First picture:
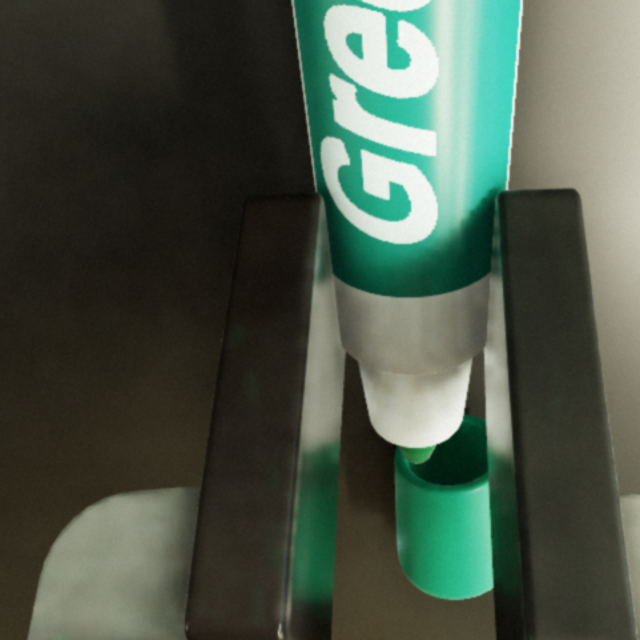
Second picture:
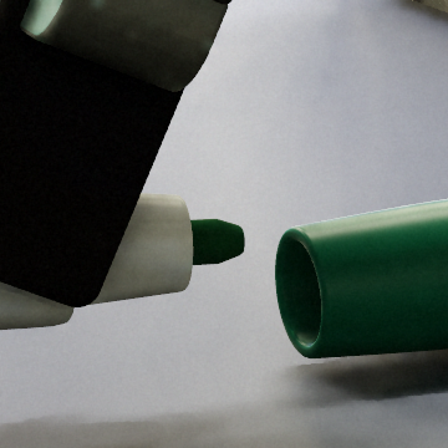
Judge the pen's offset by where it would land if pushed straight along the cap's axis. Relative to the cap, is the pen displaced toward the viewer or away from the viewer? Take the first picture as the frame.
Toward the viewer

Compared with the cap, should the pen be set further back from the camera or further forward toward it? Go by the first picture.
Further back

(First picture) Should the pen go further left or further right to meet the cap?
right

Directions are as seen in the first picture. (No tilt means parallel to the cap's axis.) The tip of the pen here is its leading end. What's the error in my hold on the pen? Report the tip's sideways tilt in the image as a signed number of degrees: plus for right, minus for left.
-5°

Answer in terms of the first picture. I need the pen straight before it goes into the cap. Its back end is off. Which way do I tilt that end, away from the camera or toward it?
Away from the camera.

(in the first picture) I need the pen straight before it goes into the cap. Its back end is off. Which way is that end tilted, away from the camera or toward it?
Toward the camera.

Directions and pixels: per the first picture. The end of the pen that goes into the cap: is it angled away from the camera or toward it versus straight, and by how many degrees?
Away from the camera, 4°
